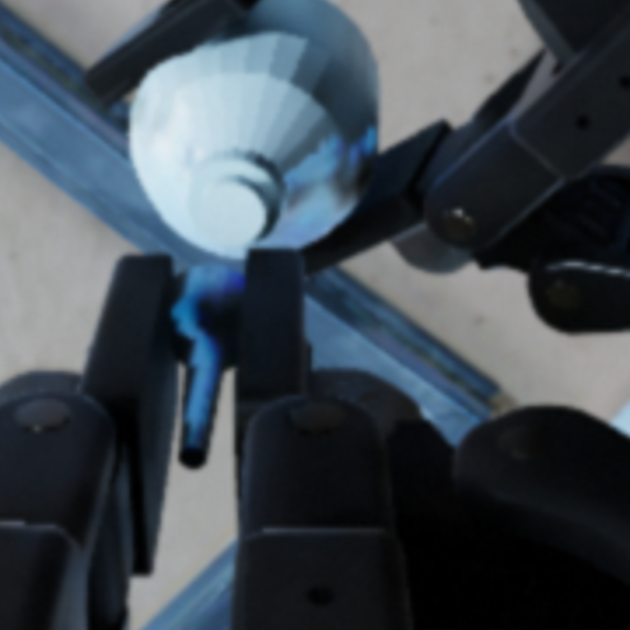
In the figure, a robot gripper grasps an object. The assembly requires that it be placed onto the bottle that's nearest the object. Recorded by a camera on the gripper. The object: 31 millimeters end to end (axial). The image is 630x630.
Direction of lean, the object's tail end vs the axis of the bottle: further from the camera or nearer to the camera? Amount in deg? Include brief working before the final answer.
If it were straight, the object would be seen about 25° from end-on
It's seen about 29° from end-on
Its tail end leans 29 - 25 = 4° further from the camera, so its leading end points nearer to the camera
Answer: further, 4°
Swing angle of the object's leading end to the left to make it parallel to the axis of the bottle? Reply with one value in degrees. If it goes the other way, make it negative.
-2
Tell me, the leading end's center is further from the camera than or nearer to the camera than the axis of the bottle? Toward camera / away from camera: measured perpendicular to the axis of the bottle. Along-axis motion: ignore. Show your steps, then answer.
Leading end at (211, 311), bottle at (231, 214)
Gap along the axis ≈ 16.5 mm
Pushed straight on, it lands at (222, 261)
Its miss has a component of 47.7 px further from the camera
Scale that way ≈ 6.9 px/mm
Offset = 47.7 / 6.9 = 6.9 mm
Answer: further
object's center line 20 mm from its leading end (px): (197, 396)
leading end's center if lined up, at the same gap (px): (221, 260)
